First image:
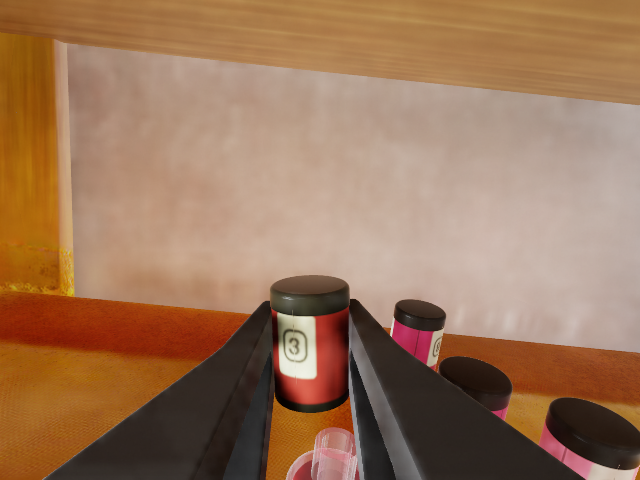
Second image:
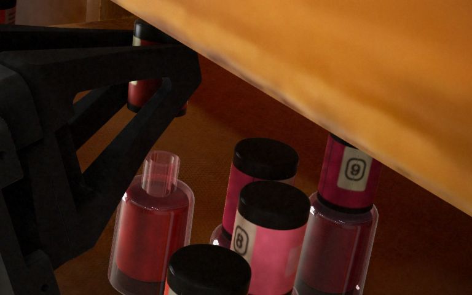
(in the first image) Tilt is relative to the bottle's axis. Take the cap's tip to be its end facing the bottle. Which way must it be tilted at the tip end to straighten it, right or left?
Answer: left

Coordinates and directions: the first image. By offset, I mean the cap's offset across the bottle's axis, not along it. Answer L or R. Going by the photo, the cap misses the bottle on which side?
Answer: L

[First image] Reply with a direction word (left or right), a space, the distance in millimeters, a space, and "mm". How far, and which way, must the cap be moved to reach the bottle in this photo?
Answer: right 9.2 mm

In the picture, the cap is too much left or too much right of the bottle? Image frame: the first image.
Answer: Too much left

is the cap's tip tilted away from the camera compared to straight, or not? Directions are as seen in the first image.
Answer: no

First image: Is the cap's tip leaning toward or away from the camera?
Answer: It's leaning toward the camera.

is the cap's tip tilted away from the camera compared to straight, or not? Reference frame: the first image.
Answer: no
